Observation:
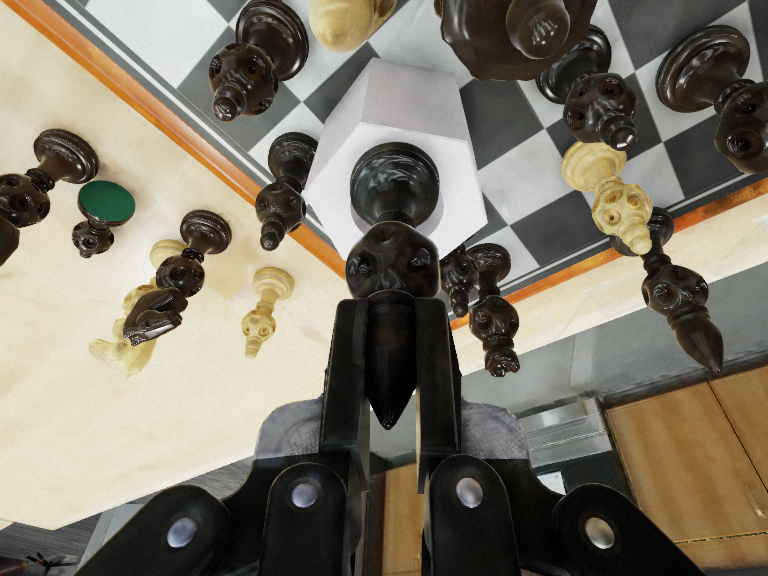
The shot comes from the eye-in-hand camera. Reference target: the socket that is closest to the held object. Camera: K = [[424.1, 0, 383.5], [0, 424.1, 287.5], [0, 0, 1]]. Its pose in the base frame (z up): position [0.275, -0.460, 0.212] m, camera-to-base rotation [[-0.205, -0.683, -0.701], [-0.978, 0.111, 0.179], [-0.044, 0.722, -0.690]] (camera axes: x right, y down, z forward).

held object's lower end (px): (395, 182)
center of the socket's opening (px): (397, 209)
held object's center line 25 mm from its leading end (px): (394, 226)
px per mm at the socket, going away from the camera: 2.2
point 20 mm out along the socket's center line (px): (395, 243)
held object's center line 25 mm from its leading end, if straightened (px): (393, 227)
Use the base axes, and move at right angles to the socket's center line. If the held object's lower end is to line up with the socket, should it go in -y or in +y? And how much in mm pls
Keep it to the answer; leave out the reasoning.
2 mm +y
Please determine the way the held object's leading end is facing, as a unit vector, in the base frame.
[-0.01, 0.02, -1.00]
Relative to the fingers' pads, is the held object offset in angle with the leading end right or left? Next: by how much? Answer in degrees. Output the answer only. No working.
1° right
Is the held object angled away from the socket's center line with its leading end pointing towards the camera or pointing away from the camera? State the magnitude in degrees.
1° away
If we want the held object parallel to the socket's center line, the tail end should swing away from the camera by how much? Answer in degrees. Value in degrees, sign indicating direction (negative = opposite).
1
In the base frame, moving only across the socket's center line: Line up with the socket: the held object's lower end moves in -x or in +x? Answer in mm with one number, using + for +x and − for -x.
-13
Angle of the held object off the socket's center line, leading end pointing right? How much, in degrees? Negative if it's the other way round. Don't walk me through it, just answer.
-1
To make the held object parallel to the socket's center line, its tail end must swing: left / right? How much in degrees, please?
1° left
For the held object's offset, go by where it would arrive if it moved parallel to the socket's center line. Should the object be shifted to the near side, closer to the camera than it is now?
No
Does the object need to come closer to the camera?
No.
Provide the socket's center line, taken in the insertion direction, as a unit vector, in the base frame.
[0.00, 0.00, -1.00]
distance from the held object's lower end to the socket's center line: 13 mm
